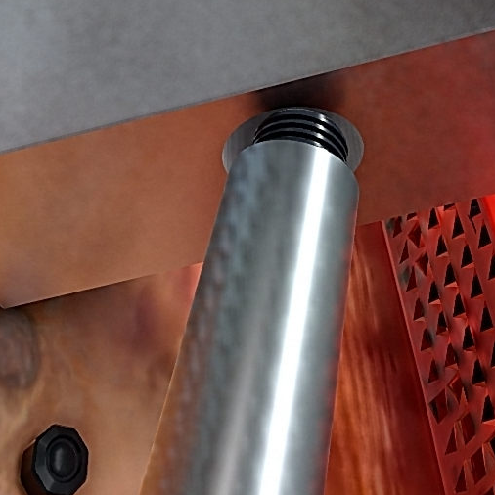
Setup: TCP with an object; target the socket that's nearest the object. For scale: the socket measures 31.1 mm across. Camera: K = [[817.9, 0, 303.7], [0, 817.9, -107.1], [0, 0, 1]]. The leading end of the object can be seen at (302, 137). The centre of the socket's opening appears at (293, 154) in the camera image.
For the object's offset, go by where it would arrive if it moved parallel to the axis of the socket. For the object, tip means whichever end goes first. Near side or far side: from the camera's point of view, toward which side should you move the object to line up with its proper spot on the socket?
Far side

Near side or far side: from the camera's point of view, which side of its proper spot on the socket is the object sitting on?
Near side

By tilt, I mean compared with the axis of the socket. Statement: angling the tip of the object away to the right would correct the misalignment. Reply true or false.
false

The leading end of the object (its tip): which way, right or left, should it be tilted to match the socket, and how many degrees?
Left, 13°

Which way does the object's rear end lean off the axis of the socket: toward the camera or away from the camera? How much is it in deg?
toward, 1 deg

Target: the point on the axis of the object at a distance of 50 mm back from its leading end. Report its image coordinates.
(253, 389)

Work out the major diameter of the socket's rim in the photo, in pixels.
141 px

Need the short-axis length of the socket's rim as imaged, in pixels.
91 px

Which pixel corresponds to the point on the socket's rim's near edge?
(289, 106)

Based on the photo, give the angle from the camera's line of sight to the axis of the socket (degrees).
52 deg

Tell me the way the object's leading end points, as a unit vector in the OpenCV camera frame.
[0.15, -0.55, 0.82]

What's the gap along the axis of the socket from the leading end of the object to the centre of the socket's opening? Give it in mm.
4.7 mm

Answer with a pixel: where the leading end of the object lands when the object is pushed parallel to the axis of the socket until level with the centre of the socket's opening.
(301, 119)

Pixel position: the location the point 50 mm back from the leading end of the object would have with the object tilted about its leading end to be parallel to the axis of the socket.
(326, 394)
